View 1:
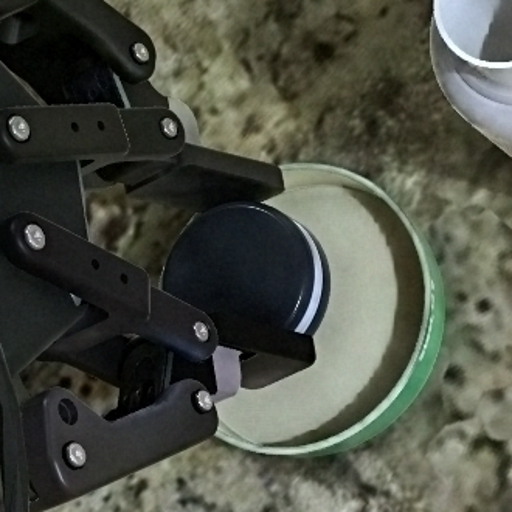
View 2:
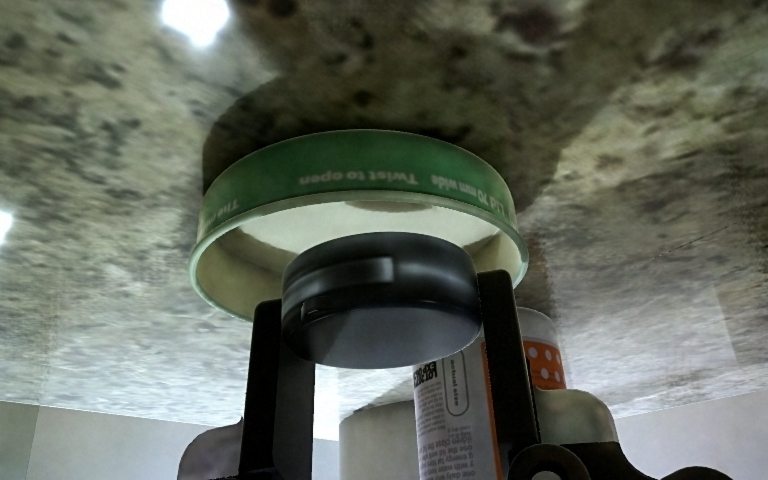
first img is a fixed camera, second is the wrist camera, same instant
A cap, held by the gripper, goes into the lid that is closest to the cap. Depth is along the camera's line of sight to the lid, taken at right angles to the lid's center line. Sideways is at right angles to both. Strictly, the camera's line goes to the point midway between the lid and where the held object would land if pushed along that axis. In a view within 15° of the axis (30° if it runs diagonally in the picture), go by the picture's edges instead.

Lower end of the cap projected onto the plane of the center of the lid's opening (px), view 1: [260, 293]
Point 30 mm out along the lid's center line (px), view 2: [365, 420]
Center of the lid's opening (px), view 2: [360, 282]
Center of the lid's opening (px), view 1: [288, 306]
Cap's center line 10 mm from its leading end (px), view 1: [239, 282]
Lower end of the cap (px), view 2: [378, 276]
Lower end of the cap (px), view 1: [256, 291]
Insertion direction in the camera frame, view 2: [-0.05, -0.89, 0.45]
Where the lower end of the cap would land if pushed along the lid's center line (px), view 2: [378, 267]
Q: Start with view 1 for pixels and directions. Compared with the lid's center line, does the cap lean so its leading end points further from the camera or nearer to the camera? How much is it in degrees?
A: 1° nearer
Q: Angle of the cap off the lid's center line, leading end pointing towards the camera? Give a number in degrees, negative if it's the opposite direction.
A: 1
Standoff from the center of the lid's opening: 2.2 mm
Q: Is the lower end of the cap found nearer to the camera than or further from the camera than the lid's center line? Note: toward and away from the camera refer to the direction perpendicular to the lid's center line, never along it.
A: Further
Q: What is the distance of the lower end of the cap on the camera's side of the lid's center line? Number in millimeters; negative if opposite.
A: -8.5
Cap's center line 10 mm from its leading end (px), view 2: [381, 321]
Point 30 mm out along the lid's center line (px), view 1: [238, 280]
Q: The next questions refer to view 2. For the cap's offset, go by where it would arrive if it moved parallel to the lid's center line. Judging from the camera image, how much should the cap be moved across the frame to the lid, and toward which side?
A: 4.0 mm toward the left
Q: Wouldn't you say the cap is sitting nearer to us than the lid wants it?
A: Yes
